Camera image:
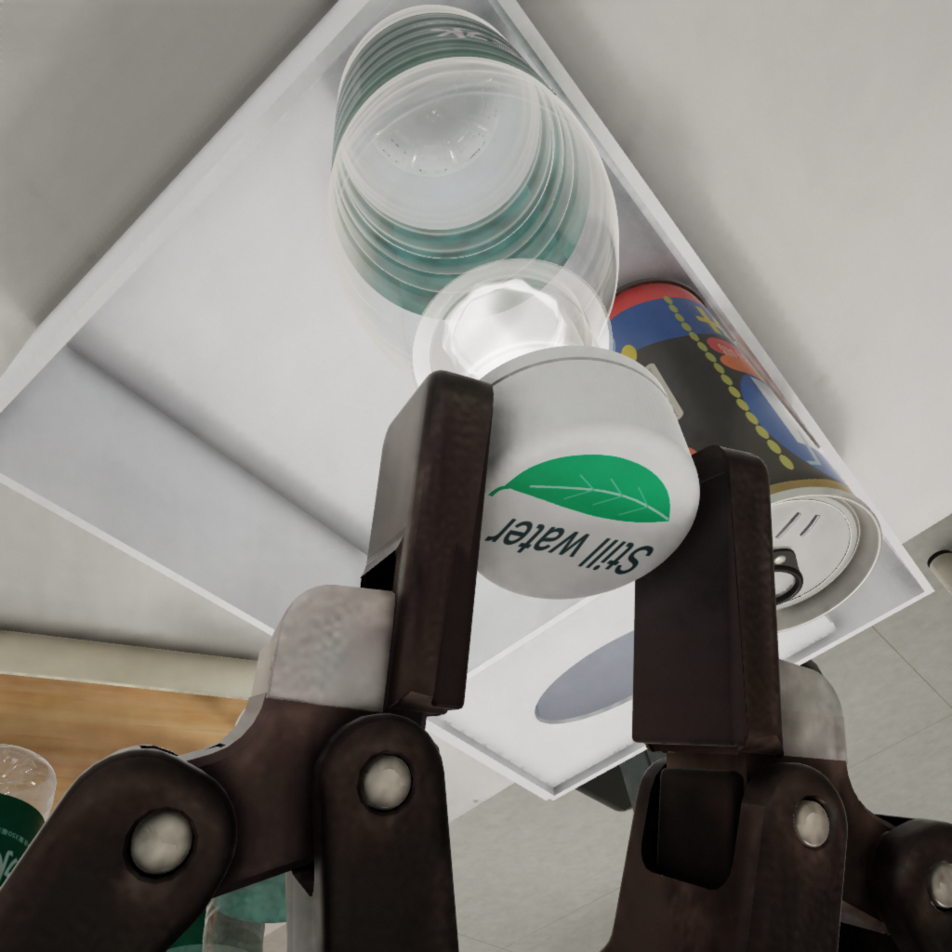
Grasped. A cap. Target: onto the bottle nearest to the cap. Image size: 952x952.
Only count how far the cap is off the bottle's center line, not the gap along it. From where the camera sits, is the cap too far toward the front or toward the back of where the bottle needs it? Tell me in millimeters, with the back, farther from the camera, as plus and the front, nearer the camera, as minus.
+4.0 mm
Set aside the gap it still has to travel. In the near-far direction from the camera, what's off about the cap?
It's too far from the camera.
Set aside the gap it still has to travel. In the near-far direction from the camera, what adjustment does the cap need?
Move it nearer the camera.
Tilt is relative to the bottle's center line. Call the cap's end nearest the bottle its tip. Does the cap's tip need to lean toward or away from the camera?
It needs to lean away from the camera.
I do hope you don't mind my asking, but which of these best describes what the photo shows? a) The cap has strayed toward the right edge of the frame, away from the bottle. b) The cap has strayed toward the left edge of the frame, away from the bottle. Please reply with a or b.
a
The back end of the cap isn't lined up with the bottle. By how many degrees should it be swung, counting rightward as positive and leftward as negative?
+2.3°
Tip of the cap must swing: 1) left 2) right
1
